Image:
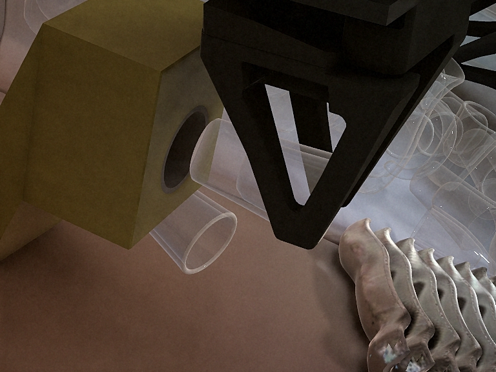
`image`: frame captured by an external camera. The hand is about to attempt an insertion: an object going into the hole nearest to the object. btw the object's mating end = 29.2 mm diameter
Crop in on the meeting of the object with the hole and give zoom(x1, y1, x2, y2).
zoom(130, 30, 390, 290)
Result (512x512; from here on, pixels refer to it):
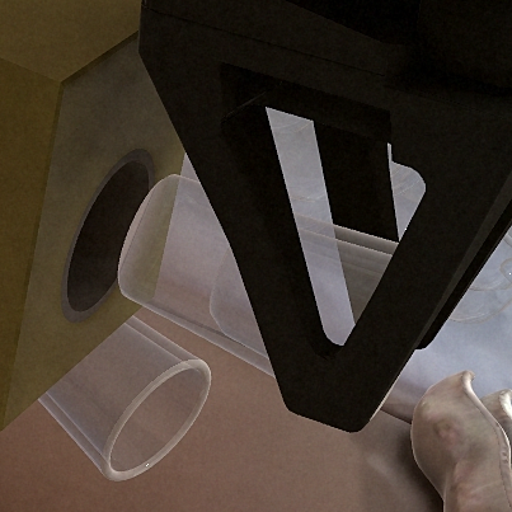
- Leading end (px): (147, 233)
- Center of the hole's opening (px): (108, 236)
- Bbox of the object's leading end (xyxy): [115, 171, 178, 295]
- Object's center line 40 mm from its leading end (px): (343, 317)
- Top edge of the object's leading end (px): (173, 172)
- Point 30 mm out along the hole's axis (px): (252, 298)
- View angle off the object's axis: 73 degrees
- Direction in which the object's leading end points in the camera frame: [-0.89, -0.38, 0.25]
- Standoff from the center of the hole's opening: 7 mm
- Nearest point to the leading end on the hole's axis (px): (140, 249)
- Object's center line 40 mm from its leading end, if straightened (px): (341, 317)
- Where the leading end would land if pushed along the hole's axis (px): (116, 220)
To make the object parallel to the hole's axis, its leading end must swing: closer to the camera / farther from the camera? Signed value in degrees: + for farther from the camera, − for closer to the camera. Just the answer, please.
1
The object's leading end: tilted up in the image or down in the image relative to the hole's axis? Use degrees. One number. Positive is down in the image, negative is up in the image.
0
